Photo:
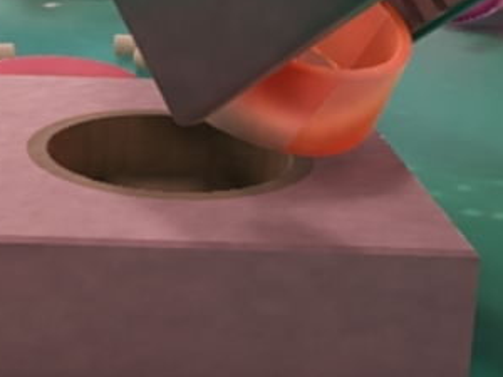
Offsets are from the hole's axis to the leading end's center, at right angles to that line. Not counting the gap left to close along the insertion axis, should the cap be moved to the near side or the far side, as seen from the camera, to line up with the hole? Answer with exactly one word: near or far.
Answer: near

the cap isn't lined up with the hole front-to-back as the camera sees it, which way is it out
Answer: back, away from the camera

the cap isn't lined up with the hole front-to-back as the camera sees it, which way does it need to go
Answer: forward, toward the camera

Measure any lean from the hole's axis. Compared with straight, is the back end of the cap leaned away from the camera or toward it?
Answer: Toward the camera

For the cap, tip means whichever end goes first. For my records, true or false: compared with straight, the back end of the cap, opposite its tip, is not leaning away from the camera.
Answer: True

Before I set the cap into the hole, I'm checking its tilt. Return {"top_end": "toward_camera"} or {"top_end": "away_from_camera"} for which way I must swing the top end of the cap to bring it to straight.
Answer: {"top_end": "away_from_camera"}

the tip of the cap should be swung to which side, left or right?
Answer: right

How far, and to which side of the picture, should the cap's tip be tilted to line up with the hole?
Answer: 15.7° to the right

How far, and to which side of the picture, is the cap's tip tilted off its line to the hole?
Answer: 15.7° to the left

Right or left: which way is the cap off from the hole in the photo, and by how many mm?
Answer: Right, 12.3 mm

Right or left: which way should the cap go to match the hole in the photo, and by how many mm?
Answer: Left, 12.3 mm

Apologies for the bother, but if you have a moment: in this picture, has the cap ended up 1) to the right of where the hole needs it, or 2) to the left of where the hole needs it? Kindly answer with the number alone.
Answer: 1
